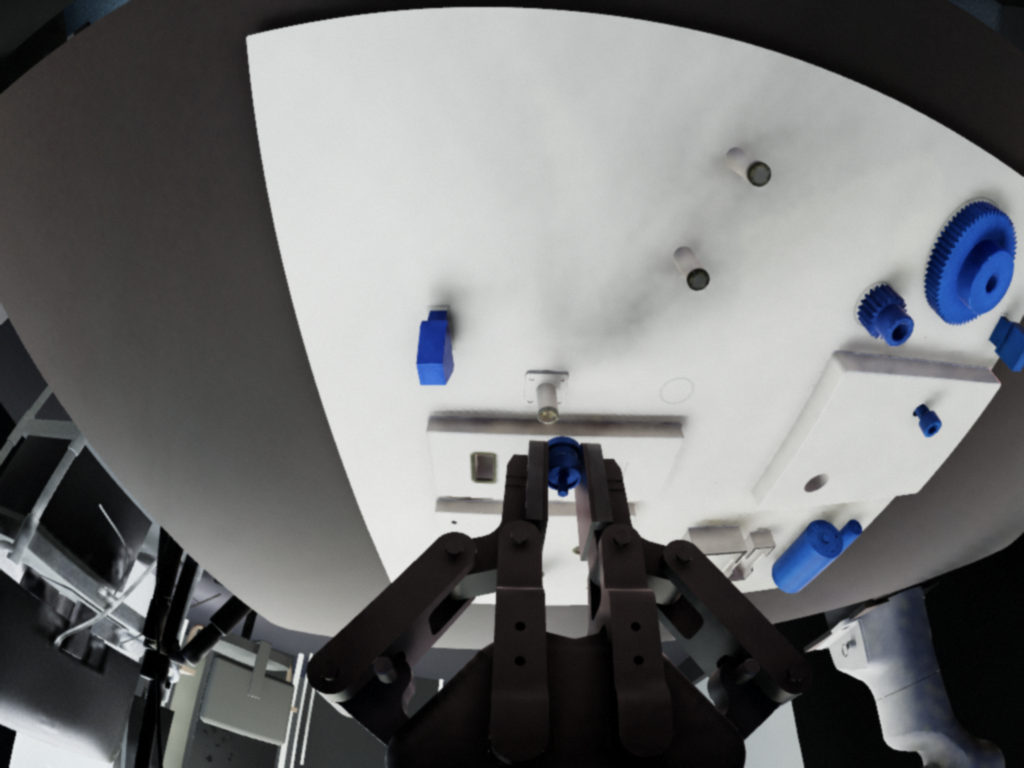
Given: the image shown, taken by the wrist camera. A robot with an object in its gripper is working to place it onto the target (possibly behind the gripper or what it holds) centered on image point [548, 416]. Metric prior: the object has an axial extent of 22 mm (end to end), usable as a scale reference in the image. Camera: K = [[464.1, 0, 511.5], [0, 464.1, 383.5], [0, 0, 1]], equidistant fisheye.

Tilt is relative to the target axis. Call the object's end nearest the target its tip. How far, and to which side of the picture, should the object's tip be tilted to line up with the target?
2° to the left

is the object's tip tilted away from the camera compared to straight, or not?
yes

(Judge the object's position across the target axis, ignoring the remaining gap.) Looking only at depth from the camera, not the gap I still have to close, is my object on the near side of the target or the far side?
It's on the far side.

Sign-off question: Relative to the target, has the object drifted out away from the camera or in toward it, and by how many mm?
Out away from the camera, 3.2 mm

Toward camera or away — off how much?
3.2 mm away from the camera.

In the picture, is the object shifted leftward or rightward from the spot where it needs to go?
It's shifted rightward.

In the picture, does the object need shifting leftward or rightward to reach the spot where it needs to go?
It needs shifting leftward.
